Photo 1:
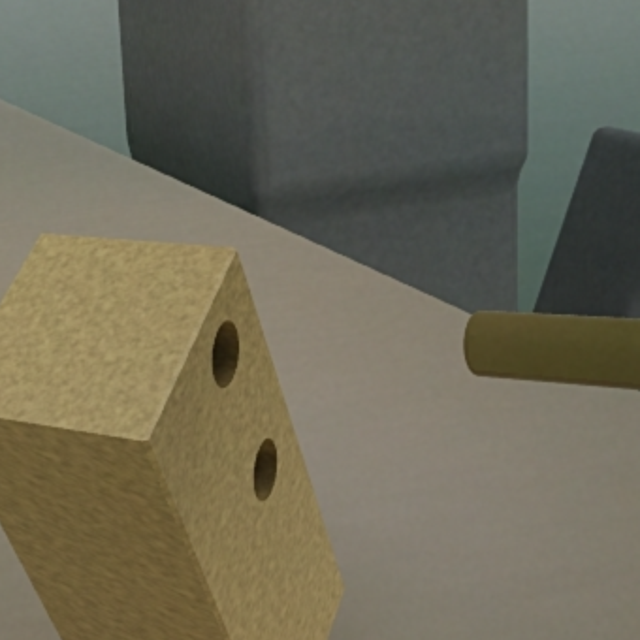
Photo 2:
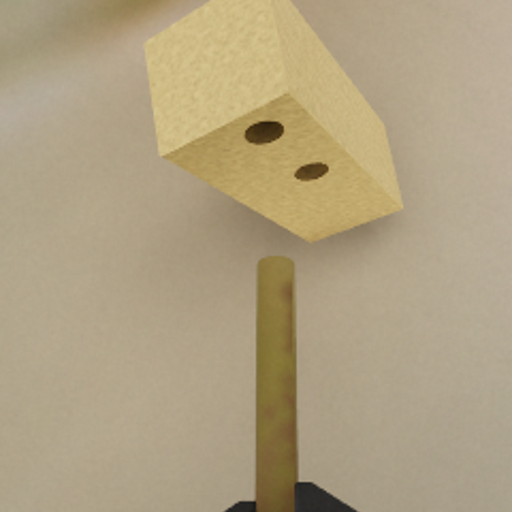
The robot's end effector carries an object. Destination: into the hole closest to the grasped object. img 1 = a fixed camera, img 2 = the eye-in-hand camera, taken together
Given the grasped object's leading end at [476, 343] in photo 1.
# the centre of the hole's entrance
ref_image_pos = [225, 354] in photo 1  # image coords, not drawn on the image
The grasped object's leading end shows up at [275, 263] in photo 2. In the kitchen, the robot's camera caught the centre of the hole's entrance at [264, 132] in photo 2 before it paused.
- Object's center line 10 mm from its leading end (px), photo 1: [573, 349]
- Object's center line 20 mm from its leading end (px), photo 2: [276, 370]
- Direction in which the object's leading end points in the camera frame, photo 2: [0.00, -0.95, 0.30]
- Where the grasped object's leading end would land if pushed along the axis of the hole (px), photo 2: [250, 118]
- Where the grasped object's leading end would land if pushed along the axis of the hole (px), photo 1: [214, 316]
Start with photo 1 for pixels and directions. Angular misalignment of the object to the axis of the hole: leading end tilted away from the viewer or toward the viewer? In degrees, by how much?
10.6° away
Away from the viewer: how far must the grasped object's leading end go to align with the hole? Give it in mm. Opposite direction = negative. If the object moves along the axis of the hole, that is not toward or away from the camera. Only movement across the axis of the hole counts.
4
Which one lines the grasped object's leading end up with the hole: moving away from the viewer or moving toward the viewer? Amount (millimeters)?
4 mm away
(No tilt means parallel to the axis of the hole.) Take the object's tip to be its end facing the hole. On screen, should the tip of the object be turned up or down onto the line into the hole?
up
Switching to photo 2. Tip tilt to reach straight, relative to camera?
5.9° toward the camera.
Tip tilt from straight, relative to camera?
5.9° away from the camera.
